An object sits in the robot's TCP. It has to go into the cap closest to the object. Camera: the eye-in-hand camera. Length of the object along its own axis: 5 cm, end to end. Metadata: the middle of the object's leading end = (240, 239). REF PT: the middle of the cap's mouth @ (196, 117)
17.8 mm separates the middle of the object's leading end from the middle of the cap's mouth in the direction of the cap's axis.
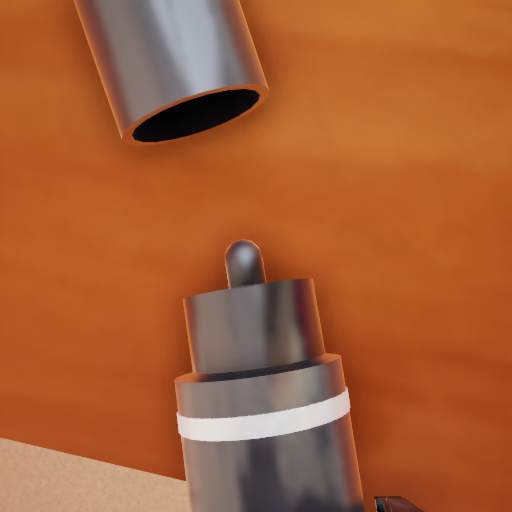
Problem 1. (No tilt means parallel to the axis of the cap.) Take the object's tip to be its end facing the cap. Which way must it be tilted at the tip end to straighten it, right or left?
left

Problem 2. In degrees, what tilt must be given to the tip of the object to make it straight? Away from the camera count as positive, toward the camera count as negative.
-9°

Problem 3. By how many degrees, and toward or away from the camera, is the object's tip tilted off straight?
9 degrees, away from the camera.

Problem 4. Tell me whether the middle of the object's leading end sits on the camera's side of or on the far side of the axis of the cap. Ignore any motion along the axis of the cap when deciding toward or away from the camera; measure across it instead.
camera's side

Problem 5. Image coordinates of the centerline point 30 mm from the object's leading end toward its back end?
(273, 478)

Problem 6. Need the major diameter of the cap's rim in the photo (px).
133 px

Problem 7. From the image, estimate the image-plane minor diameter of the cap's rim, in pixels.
35 px

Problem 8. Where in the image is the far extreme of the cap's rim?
(201, 131)

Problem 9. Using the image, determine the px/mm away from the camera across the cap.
1.9

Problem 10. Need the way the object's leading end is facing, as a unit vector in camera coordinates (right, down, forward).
[-0.14, -0.98, 0.12]

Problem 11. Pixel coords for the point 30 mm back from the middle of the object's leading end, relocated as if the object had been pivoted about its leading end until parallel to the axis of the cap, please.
(313, 453)

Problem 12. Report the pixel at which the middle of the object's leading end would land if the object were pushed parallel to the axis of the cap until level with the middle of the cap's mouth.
(196, 109)
